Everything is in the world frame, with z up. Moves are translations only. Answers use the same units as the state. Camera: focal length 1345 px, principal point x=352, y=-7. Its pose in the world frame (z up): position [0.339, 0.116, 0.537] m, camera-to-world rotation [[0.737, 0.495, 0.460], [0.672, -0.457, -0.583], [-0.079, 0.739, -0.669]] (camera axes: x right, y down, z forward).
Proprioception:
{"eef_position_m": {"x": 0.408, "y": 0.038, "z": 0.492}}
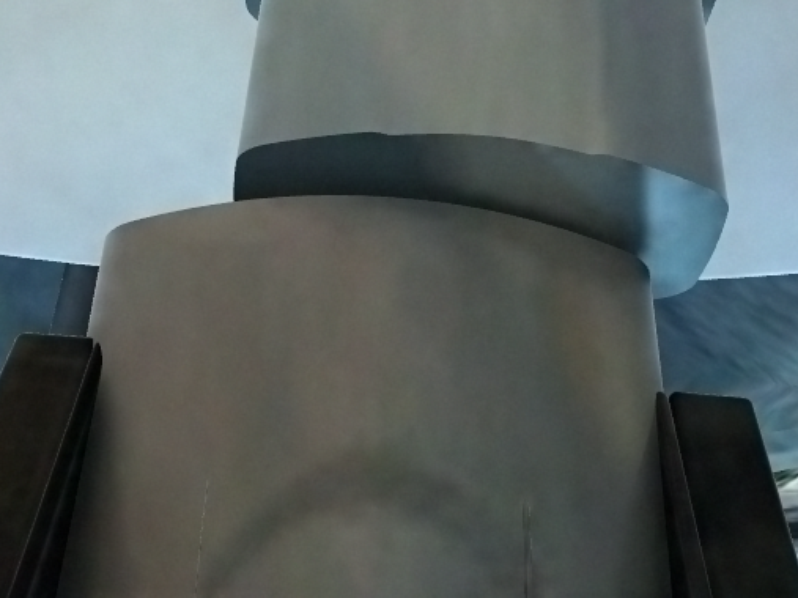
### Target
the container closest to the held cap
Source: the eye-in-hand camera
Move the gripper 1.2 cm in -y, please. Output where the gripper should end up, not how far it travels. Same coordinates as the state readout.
{"x": 0.408, "y": 0.026, "z": 0.492}

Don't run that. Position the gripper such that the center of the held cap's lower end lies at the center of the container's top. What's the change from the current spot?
{"x": 0.001, "y": 0.011, "z": -0.002}
